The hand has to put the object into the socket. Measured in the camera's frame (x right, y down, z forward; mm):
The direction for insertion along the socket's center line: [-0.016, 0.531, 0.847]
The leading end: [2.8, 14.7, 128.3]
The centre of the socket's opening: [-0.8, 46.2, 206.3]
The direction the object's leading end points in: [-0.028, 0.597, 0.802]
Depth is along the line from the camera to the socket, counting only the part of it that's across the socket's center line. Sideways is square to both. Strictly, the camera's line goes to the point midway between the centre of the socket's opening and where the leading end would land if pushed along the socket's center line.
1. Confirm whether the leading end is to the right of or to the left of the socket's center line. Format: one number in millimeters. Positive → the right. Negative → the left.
3.2

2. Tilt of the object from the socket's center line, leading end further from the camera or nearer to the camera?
nearer

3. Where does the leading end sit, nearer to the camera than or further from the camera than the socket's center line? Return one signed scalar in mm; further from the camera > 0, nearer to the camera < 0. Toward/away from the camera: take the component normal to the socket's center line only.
-14.6

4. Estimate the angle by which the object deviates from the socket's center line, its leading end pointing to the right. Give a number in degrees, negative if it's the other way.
0
